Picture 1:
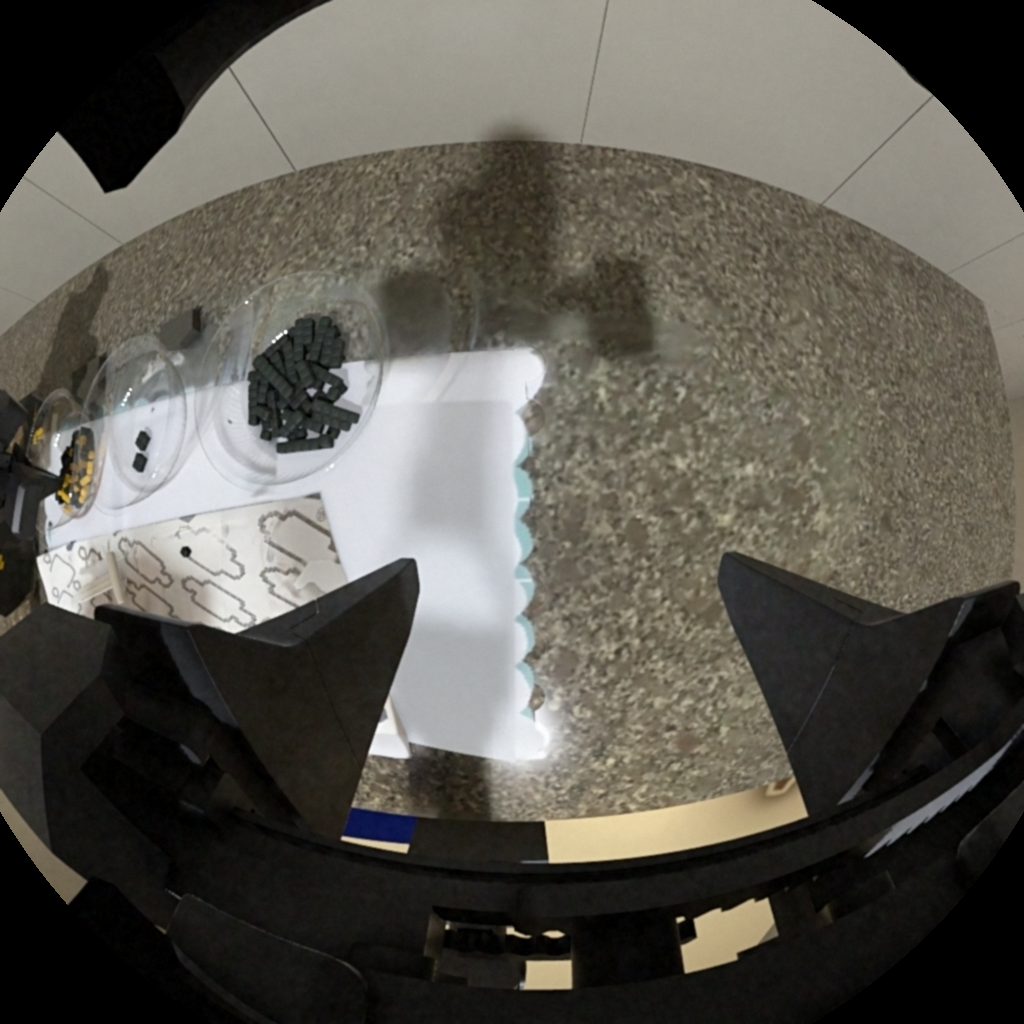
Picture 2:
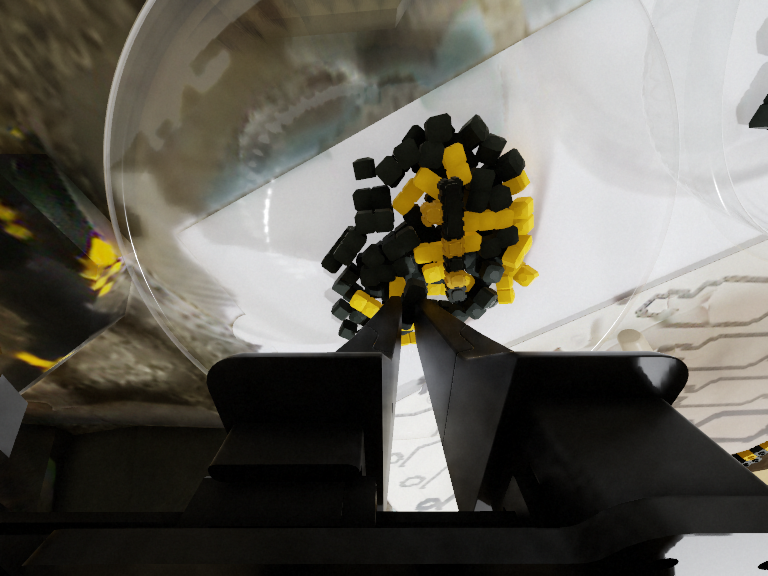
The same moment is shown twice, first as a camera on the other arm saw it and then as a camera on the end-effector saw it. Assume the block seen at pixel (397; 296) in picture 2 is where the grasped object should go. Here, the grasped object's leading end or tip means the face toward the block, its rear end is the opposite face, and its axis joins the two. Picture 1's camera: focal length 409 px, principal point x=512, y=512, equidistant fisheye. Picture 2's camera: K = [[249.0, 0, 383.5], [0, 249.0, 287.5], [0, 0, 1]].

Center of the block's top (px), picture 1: x=64, y=480
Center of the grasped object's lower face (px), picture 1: x=62, y=481
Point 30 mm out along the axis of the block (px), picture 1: x=45, y=479
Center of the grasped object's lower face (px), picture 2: x=408, y=300
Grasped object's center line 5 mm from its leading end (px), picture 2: x=409, y=306
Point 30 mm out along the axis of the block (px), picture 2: x=401, y=336
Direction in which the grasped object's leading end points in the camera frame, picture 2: [0.00, -0.49, 0.87]
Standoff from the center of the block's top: 5.0 mm
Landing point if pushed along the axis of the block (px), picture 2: x=407, y=295
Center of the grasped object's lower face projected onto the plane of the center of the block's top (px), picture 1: x=65, y=481
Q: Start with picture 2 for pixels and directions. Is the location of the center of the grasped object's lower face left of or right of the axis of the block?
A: Right
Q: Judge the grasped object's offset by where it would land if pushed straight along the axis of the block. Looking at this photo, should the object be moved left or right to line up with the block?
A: It should be moved left.
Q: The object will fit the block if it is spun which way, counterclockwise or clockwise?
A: counterclockwise
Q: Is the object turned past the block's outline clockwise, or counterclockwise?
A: clockwise
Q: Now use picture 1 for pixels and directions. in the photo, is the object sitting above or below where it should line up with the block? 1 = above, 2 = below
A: 2
